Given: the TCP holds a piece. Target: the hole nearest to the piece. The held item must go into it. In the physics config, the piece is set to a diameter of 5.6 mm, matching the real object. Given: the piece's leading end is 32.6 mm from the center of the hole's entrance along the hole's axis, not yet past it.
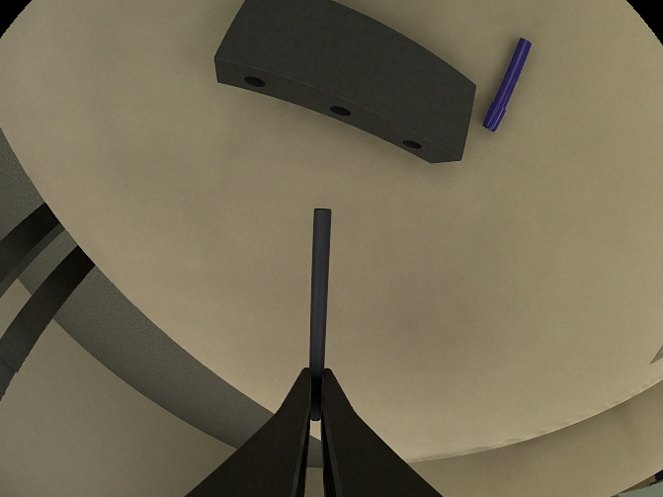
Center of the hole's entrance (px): [340, 111]
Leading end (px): [322, 208]
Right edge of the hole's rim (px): [350, 114]
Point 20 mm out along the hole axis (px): [322, 167]
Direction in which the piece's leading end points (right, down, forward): [0.05, -0.96, -0.26]
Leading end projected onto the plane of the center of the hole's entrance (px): [351, 114]

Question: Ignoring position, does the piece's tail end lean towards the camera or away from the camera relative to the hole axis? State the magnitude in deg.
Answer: Away, 4°

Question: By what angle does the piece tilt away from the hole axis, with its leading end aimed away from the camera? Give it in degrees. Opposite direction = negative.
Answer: -4

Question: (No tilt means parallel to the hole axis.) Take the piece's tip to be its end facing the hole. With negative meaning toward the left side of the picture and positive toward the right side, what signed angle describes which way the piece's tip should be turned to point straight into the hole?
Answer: +14°

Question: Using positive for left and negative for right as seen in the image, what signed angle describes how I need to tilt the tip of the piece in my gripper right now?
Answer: -14°

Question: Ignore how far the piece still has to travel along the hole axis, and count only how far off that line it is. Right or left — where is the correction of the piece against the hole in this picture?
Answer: Left
